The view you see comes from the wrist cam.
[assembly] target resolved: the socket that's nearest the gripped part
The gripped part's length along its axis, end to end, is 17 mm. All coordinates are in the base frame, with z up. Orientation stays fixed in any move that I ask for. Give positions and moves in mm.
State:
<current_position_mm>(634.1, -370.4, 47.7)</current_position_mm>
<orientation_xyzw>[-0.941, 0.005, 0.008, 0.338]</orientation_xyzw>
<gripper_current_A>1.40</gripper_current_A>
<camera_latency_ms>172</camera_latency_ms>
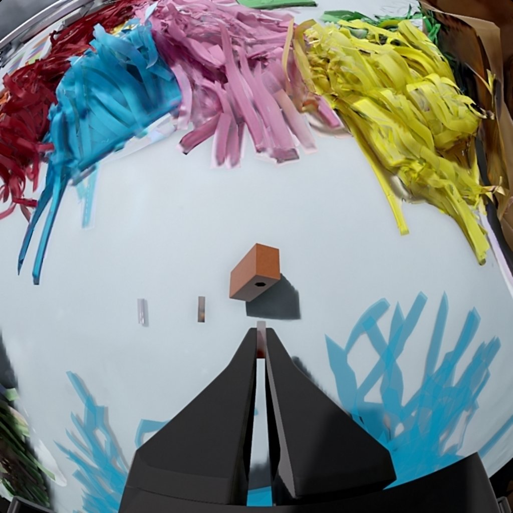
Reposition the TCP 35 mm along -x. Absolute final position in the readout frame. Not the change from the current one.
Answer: (599.1, -370.4, 47.7)
